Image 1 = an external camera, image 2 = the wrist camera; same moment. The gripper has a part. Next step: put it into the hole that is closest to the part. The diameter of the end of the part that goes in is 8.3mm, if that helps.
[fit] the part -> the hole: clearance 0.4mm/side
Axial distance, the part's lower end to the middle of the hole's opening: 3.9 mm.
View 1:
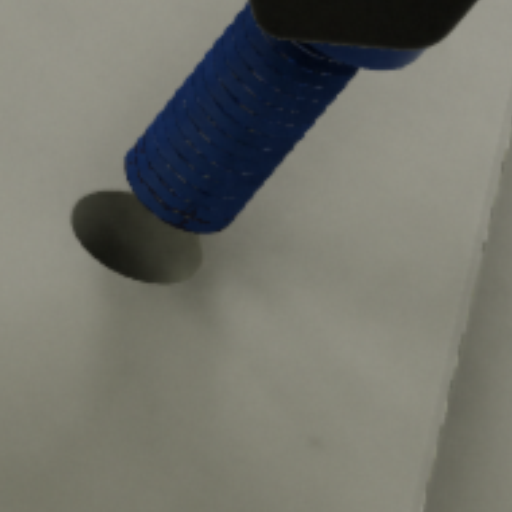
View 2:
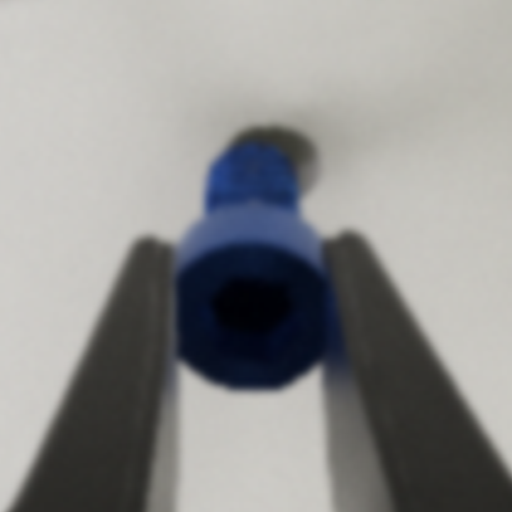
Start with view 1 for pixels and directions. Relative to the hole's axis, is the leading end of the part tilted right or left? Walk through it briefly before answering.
Leading end at (179, 188)
10 mm back along its center line: (257, 92)
If it were straight, that would be at (232, 71)
The difference has a component of 30.8 px right
At about 15.6 px/mm, that's 30.8 / 15.6 = 2.0 mm
Its rear end leans asin(2.0 / 10) = 12° that way, so its leading end points left
=> Left
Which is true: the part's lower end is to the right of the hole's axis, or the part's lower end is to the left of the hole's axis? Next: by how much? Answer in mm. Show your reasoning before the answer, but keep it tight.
Leading end at (179, 188), hole at (138, 235)
Gap along the axis ≈ 3.9 mm
Pushed straight in, it lands at (158, 231)
Its miss has a component of 17.2 px right
Scale that way ≈ 15.22 px/mm
Offset = 17.2 / 15.22 = 1.1 mm
=> 1.1 mm right
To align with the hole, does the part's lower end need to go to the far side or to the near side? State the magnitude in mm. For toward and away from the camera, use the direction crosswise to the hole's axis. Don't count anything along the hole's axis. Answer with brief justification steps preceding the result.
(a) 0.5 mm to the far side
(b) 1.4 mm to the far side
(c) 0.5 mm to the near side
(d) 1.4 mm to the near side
View 1: leading end at (179, 188), hole at (138, 235)
View 2: leading end at (252, 182), hole at (271, 166)
Let g be the gap along the axis, d the offset away from view 1's camera, and s the offset to the right in view 1
s ≈ 1.1 mm
In view 1 it looks 4.0 mm out along the axis: 0.82 g + 0.58 d = 4.0
In view 2 it looks -1.6 mm across the axis (right is positive): -0.97 d - 0.26 s = -1.6
Solving: g = 3.9 mm, d = 1.4 mm
=> d
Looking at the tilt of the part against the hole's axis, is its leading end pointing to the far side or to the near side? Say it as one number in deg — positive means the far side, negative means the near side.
+4
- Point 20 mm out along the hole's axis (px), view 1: (245, 1)
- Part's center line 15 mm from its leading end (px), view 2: (249, 249)
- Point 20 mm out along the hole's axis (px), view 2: (263, 298)
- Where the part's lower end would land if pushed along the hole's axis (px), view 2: (253, 159)
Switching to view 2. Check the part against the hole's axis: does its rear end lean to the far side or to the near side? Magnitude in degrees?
12° to the near side
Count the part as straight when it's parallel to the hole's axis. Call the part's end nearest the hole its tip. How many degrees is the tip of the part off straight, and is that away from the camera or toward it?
12°, away from the camera
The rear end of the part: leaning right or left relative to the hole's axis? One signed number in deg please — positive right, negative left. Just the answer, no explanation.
+1
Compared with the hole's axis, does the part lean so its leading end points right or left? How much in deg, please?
1° left
